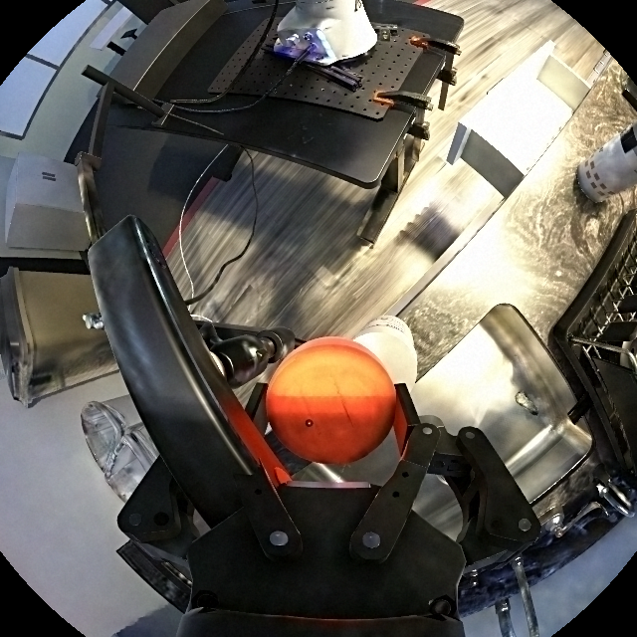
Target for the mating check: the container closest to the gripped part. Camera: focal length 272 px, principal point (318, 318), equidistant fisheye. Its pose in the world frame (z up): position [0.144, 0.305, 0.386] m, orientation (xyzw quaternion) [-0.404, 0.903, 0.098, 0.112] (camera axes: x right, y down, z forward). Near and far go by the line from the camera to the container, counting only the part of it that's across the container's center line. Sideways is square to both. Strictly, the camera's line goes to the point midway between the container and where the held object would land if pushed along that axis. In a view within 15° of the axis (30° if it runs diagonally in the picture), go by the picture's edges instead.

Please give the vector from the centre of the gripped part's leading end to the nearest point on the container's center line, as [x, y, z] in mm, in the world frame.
[-17.7, -17.1, 0.0]

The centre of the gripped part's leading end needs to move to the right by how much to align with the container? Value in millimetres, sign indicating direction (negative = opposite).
23

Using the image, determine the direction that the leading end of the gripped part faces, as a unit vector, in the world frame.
[0.15, 0.16, -0.98]

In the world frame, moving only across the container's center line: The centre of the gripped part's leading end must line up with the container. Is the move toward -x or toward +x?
-x

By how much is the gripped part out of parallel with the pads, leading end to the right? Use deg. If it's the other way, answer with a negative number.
1

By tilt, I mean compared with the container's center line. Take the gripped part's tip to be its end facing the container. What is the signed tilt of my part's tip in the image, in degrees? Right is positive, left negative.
-12°

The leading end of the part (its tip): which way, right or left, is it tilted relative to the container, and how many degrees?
Left, 12°

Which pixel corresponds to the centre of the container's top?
(377, 372)

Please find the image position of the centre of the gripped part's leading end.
(332, 391)

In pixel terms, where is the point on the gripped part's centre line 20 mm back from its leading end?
(331, 404)

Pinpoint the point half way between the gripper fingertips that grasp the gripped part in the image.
(331, 389)

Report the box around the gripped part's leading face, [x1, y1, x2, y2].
[276, 336, 387, 439]

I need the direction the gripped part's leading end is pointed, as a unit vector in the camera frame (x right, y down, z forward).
[0.07, -0.10, 0.99]

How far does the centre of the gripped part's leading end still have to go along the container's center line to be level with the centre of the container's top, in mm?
Can't tell exactly at this size: about 51 to 75 mm. A closer look would settle it.

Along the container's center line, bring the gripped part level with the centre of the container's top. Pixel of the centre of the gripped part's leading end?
(347, 368)

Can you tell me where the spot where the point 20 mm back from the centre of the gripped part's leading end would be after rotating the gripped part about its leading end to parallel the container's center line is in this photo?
(323, 403)

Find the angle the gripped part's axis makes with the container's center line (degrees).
12°
